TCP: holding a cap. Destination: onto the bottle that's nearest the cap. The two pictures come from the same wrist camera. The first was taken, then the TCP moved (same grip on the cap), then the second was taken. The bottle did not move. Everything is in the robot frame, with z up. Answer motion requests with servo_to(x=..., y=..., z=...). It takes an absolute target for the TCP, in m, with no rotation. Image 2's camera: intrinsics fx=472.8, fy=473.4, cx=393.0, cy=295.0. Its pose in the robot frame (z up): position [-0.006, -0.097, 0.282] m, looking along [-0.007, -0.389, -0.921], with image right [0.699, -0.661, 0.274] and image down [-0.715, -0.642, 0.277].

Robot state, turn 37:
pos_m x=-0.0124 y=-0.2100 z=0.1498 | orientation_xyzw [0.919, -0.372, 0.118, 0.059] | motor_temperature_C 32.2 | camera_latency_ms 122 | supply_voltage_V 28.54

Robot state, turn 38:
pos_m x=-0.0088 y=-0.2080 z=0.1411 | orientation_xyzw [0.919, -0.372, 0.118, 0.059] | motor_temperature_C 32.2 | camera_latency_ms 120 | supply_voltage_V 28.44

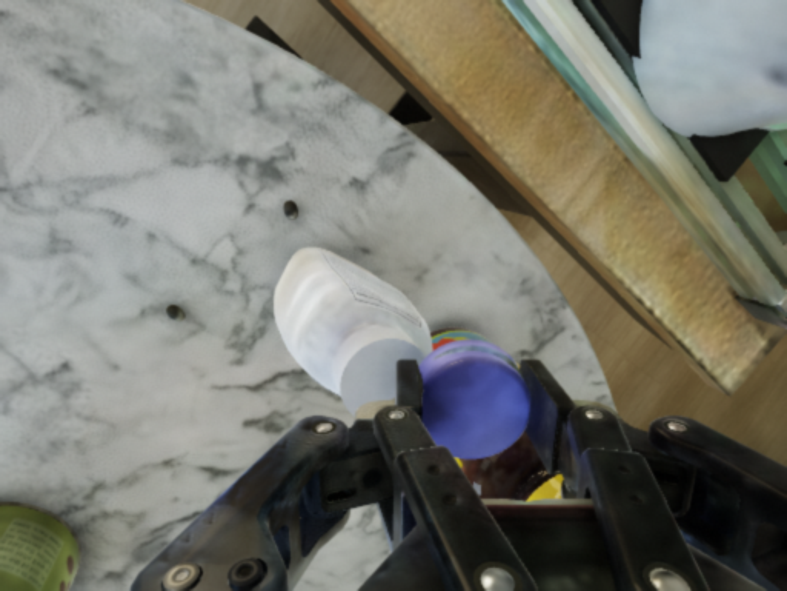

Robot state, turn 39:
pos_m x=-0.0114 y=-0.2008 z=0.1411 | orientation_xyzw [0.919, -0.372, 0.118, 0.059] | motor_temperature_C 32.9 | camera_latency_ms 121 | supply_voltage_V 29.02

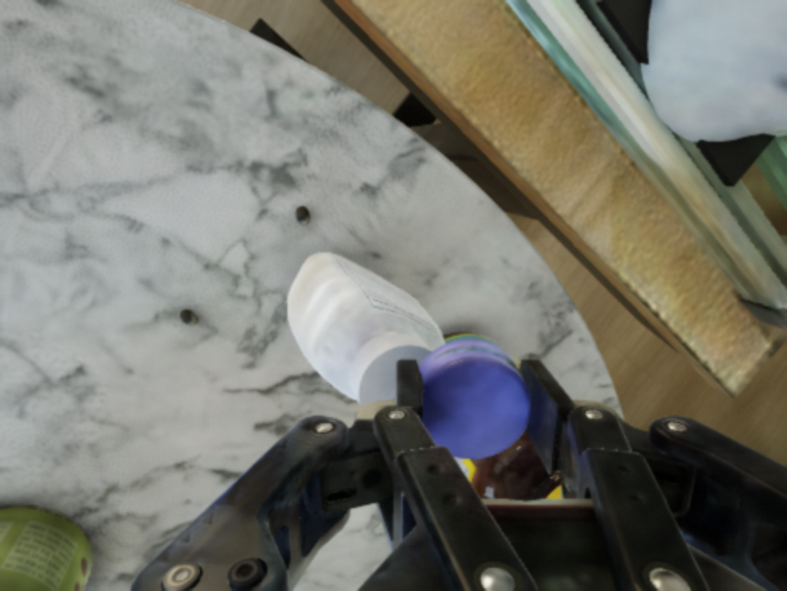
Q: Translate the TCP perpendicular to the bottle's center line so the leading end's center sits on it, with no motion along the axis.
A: servo_to(x=-0.0283, y=-0.1913, z=0.1411)
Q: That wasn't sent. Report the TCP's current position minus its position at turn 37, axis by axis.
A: x=0.0010 y=0.0092 z=-0.0087
